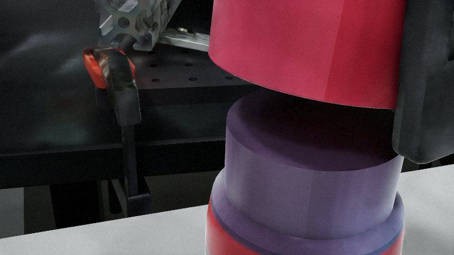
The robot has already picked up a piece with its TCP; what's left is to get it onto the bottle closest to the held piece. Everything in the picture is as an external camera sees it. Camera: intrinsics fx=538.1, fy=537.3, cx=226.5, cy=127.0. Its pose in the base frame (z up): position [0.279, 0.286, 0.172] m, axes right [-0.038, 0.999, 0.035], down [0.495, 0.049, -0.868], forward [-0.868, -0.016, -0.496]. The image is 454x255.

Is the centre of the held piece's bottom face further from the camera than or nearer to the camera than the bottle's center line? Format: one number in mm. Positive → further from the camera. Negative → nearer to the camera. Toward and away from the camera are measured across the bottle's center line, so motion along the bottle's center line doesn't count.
1.1
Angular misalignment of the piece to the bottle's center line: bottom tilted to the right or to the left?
Left
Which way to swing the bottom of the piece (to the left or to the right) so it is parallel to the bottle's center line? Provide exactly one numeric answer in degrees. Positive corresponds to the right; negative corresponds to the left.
4
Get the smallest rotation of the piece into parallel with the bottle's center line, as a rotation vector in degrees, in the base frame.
[5, 8, 0]
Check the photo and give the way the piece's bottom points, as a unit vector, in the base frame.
[0.14, -0.09, -0.99]
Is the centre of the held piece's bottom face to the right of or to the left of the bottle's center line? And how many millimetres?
Left, 0.1 mm
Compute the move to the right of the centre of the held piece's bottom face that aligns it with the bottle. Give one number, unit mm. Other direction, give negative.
0.1
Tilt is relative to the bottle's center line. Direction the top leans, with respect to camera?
Away from the camera.
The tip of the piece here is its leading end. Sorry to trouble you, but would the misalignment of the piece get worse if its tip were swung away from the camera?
No
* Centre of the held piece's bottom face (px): [322, 68]
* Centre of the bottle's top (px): [315, 121]
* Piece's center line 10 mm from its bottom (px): [331, 24]
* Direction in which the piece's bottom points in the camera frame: [-0.13, 0.92, 0.36]
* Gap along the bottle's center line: 12.9 mm
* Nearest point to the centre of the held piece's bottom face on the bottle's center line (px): [322, 70]
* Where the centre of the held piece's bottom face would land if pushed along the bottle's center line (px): [315, 119]
